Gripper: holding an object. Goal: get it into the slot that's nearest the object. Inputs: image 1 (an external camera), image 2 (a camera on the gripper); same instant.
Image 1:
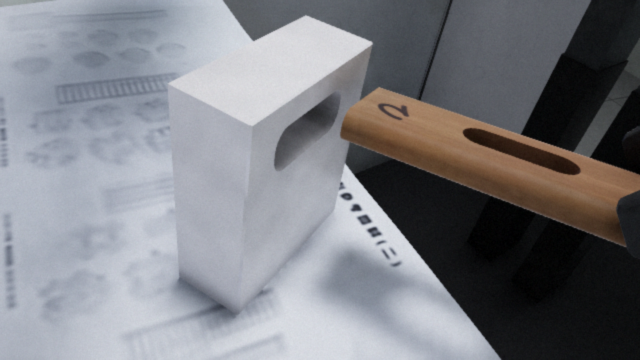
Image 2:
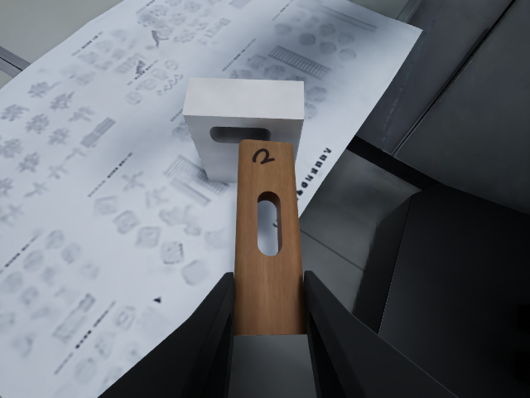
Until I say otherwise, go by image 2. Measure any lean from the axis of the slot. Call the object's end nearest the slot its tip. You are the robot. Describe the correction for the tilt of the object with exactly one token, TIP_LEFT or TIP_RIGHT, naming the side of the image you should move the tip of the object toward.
TIP_RIGHT
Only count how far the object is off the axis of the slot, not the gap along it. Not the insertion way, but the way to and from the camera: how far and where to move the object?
4.3 mm farther from the camera
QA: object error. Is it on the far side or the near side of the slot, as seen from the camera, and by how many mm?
Near side, 4.3 mm
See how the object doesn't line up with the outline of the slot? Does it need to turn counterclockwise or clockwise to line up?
counterclockwise
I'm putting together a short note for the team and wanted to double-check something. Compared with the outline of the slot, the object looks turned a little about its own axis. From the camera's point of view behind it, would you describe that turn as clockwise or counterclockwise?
Clockwise
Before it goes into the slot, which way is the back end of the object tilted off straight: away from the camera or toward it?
The back end is tilted 3.6° toward the camera.
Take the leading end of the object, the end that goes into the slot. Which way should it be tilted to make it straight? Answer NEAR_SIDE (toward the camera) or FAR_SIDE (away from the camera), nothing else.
NEAR_SIDE
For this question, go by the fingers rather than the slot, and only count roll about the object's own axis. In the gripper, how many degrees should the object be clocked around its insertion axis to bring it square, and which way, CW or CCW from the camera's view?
9.3° CCW
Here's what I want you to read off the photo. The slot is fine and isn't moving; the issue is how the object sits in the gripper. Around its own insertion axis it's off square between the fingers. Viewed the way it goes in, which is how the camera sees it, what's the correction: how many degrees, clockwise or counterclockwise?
9.3 degrees counterclockwise
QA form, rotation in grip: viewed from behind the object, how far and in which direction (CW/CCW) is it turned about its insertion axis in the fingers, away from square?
9.3° CW
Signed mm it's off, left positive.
-14.1 mm
